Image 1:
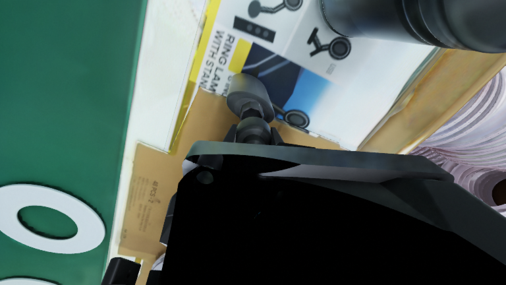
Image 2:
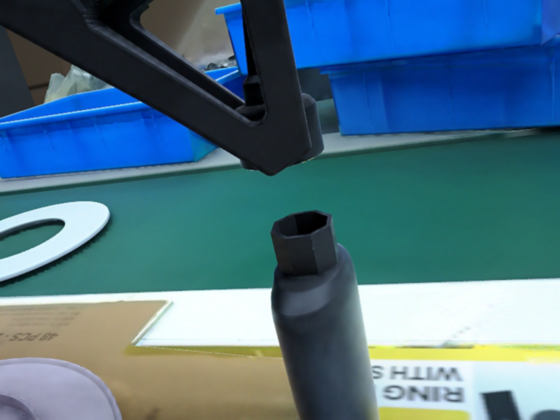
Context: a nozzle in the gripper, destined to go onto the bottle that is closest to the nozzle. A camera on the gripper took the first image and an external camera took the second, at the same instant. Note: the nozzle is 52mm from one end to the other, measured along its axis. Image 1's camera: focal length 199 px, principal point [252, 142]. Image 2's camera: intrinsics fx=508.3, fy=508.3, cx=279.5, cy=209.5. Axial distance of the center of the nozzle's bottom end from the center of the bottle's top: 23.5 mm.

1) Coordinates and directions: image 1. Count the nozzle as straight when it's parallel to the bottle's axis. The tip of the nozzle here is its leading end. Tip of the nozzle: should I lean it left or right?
Left.
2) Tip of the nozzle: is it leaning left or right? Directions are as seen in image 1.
Right.
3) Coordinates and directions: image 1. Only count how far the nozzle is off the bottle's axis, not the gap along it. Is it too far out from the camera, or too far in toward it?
Too far out from the camera, 2 mm.
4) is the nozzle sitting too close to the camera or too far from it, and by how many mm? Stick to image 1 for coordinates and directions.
too far from the camera, 2 mm
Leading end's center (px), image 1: [253, 132]
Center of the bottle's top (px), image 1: [251, 118]
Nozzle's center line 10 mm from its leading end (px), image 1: [253, 138]
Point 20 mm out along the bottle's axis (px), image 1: [252, 128]
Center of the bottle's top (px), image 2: [301, 223]
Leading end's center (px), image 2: [282, 156]
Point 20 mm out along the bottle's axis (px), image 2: [289, 166]
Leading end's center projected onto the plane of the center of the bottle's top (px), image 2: [297, 225]
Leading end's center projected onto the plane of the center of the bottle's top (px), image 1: [252, 119]
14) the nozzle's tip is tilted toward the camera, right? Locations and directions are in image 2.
yes
